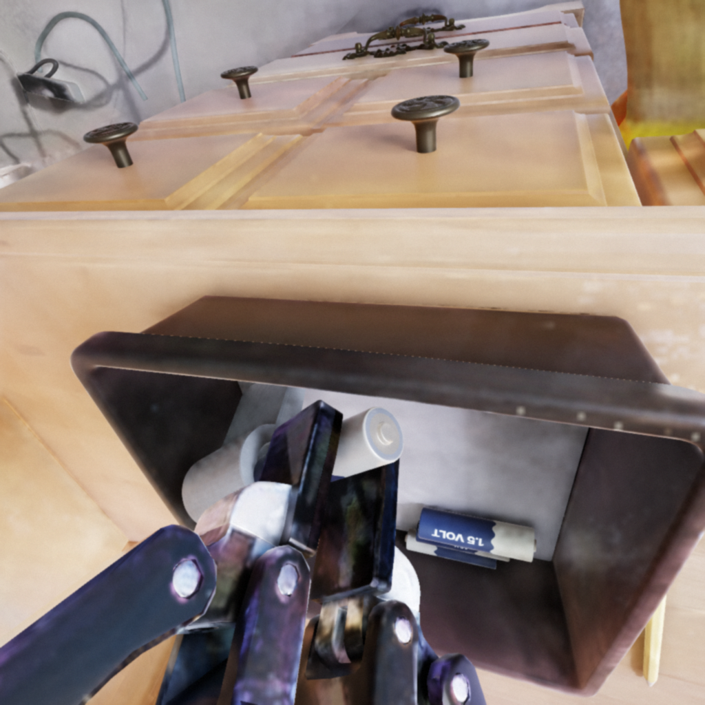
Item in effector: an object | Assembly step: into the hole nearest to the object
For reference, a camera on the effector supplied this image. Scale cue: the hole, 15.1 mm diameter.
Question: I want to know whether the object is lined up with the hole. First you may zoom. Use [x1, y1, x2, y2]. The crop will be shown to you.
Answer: [200, 360, 410, 570]
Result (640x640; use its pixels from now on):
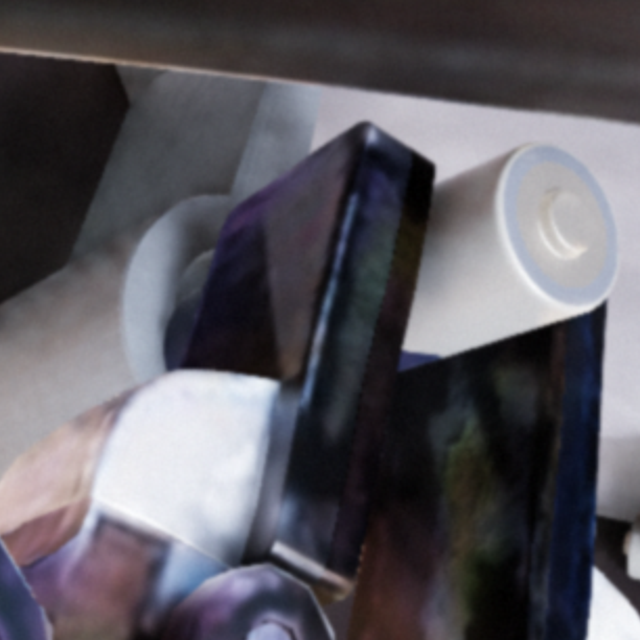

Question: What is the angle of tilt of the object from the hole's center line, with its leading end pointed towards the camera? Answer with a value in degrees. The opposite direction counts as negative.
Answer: 0.1

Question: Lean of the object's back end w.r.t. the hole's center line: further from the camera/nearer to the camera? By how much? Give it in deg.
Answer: Further, 0.1 degrees

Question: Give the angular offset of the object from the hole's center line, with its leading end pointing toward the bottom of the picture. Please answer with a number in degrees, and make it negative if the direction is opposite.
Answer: -1.4

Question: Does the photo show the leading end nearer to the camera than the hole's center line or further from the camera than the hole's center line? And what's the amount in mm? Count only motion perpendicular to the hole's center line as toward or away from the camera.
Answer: Nearer, 4.1 mm

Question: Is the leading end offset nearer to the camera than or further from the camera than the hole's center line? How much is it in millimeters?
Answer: Nearer, 4.1 mm

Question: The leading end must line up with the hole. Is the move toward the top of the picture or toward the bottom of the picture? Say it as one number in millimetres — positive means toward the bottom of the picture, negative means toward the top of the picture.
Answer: -2.8

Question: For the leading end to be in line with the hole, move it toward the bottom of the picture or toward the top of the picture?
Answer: Up
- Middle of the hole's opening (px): [236, 317]
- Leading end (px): [220, 354]
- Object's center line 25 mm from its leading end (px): [373, 295]
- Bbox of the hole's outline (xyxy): [174, 247, 295, 390]
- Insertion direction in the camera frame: [-0.66, 0.40, 0.64]

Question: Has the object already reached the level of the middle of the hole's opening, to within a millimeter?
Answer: Yes
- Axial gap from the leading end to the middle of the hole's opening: 0.9 mm
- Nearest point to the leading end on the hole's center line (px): [241, 315]
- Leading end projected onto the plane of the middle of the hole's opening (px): [216, 356]
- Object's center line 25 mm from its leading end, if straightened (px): [370, 289]
